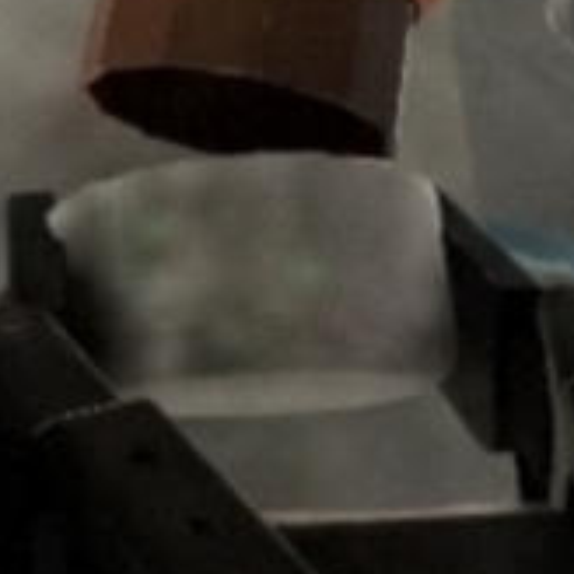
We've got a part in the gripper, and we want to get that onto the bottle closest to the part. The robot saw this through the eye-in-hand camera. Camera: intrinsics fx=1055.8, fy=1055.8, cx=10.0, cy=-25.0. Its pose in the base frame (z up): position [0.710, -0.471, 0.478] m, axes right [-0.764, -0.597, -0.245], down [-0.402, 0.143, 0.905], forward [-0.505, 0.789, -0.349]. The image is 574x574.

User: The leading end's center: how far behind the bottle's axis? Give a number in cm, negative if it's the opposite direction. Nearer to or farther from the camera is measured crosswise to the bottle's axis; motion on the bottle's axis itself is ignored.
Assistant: -0.27

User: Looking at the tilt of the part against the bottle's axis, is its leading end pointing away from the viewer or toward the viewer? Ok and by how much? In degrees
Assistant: 6° away

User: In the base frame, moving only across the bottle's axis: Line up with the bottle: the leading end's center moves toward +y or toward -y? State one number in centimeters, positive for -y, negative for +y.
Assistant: -0.40

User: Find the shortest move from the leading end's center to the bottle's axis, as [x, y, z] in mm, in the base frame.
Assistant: [0.0, 4.0, 0.0]

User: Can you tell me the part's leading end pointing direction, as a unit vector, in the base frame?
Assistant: [0.12, 0.27, -0.95]

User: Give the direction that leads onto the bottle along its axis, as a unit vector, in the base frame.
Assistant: [0.00, 0.00, -1.00]

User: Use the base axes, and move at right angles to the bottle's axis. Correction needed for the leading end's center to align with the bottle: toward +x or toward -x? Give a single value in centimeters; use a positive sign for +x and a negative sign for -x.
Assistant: 0.00
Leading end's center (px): [234, 215]
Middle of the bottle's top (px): [230, 121]
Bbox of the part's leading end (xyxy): [45, 150, 433, 263]
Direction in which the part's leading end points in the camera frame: [-0.02, -0.87, 0.49]
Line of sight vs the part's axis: 74°
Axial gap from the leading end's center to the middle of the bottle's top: 1.42 cm
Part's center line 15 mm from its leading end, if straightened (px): [216, 323]
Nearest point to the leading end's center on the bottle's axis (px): [213, 214]
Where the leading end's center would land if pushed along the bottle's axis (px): [251, 121]
